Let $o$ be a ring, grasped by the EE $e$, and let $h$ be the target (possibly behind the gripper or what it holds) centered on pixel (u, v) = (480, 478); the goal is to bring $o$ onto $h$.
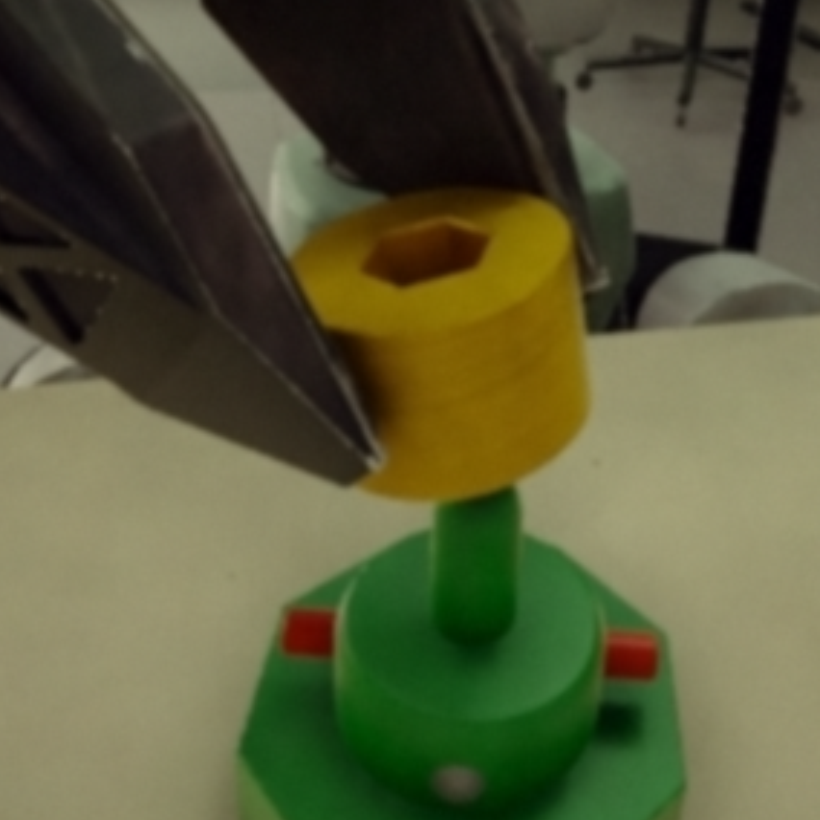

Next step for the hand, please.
Tilt the ring's rear end 11 deg to the right, pivoting on its bottom. Move the ring 0.26 cm to the right and 0.15 cm toward the viewer. Then slide it straight on.
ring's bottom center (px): (456, 406)
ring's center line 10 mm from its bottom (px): (438, 317)
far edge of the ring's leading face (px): (461, 332)
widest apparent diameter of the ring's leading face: 278 px
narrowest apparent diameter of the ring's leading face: 166 px
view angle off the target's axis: 50 deg
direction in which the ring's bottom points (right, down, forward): [0.13, 0.90, 0.41]
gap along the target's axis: 0.72 cm
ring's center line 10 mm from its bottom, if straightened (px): (460, 315)
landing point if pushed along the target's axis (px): (453, 467)
